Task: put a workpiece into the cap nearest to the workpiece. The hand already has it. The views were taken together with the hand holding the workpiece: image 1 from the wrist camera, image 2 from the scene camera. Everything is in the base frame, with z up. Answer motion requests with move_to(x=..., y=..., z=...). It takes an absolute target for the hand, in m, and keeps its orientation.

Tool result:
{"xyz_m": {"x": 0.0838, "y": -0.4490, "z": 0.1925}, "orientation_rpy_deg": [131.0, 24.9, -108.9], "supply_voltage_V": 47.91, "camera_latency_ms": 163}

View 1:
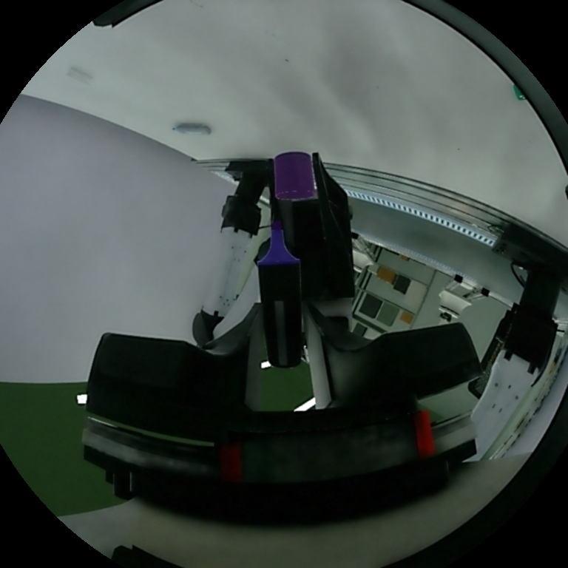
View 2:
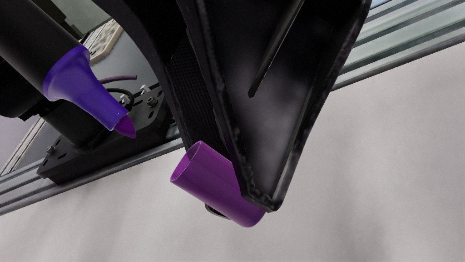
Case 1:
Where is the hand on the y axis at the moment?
-0.4490 m
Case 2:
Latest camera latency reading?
163 ms
